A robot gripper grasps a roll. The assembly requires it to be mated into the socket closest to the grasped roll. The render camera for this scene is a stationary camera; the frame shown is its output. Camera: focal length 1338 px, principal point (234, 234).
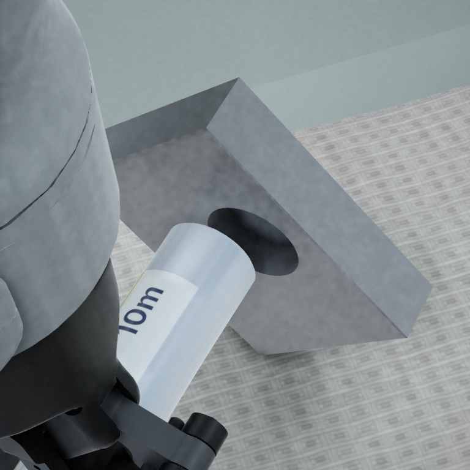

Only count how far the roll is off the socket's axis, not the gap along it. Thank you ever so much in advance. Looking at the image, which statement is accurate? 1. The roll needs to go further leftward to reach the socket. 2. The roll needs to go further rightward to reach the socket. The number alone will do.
2
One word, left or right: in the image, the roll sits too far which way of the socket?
left
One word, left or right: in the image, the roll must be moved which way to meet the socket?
right
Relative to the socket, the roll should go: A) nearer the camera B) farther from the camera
A
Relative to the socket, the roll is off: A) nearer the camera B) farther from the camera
B
